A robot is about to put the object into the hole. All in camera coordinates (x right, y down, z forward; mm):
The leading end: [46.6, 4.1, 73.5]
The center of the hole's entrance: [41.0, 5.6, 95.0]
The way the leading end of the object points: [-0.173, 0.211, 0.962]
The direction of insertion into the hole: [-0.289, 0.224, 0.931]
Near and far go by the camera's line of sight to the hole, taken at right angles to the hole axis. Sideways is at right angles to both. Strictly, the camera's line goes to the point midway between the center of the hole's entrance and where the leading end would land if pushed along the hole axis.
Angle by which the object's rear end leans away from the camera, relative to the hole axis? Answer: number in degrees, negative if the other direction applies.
-7

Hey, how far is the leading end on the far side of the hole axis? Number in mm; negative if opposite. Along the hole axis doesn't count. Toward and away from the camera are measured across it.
-1.5

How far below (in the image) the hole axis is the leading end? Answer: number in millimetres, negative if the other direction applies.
3.3
